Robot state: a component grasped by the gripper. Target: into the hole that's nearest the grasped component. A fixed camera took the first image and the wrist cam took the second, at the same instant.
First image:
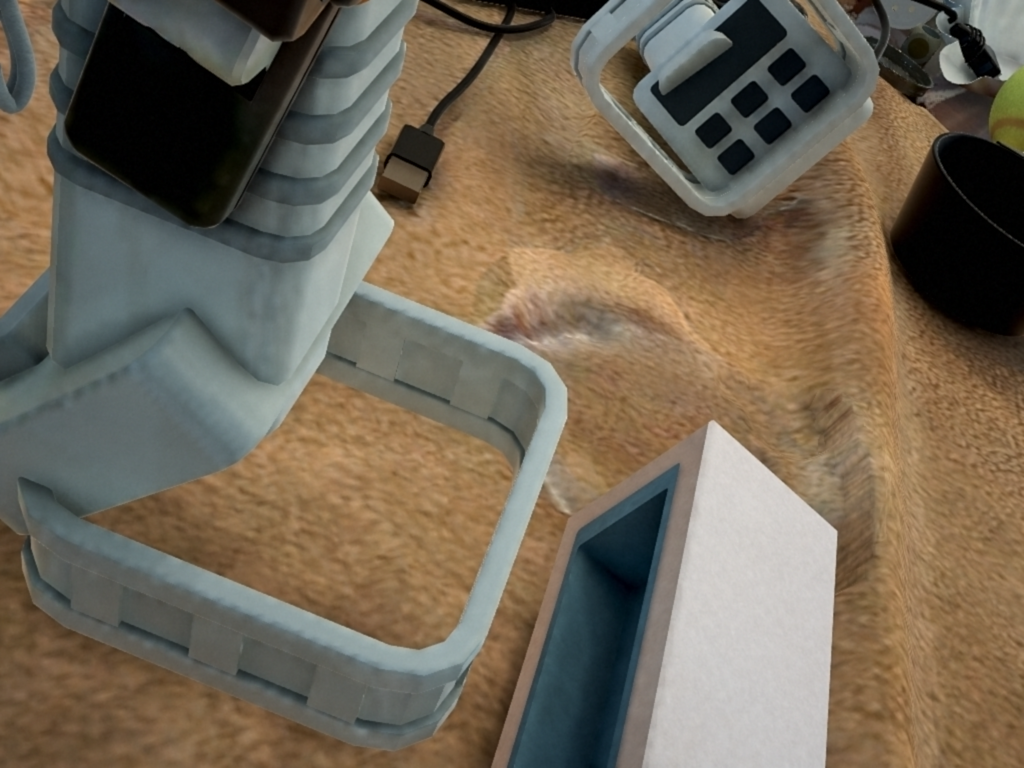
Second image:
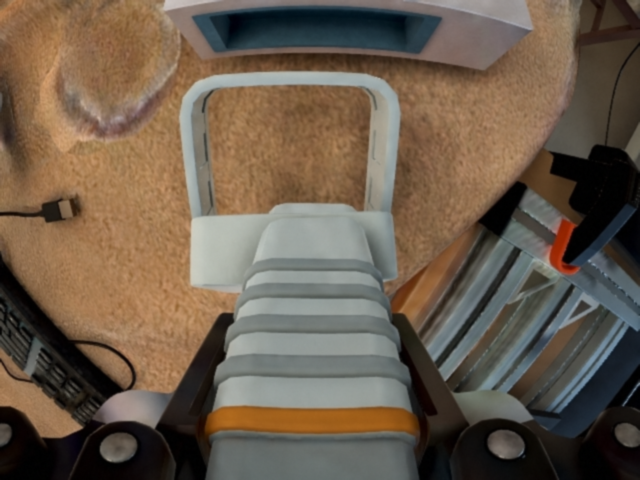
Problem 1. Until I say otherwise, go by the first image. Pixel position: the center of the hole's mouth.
(583, 665)
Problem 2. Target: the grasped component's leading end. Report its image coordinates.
(513, 555)
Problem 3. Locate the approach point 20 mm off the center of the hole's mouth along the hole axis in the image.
(498, 596)
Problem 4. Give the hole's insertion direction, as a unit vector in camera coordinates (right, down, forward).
[0.74, 0.63, 0.24]
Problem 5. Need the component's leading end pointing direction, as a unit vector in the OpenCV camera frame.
[0.93, 0.37, -0.02]
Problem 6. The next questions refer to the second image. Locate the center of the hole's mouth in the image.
(316, 28)
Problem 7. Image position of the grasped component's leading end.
(289, 72)
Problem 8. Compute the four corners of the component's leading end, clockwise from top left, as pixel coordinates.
(197, 76), (383, 75), (365, 75), (213, 77)
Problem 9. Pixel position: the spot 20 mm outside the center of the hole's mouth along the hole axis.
(315, 72)
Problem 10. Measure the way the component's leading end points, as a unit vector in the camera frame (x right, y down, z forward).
[0.02, -0.88, -0.48]
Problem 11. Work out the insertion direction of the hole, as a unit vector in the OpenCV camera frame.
[0.01, -1.00, -0.08]
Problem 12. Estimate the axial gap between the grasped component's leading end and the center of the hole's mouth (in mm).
20.3
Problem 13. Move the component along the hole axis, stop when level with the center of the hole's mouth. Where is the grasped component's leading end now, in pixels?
(292, 27)
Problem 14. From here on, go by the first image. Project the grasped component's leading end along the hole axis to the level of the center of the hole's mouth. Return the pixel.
(597, 623)
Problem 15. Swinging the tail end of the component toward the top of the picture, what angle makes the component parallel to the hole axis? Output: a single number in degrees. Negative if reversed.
17
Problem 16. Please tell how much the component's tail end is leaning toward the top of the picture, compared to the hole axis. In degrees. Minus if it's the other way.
-17
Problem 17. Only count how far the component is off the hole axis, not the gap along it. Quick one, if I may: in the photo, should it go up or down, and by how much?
Down, 7.1 mm
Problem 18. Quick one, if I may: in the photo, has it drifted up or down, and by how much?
Up, 7.1 mm
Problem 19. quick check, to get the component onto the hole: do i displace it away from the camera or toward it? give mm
toward the camera, 6.1 mm
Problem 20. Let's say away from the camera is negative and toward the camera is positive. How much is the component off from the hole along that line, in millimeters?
-6.1 mm
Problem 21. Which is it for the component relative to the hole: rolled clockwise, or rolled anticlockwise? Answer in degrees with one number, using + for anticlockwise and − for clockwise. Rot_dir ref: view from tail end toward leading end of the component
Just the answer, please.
-6
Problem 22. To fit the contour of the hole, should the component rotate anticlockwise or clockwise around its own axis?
Anticlockwise
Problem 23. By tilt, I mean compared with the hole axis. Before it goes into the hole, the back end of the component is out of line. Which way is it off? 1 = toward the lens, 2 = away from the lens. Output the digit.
2
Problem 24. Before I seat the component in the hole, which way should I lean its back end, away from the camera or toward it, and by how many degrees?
Toward the camera, by 18 degrees.
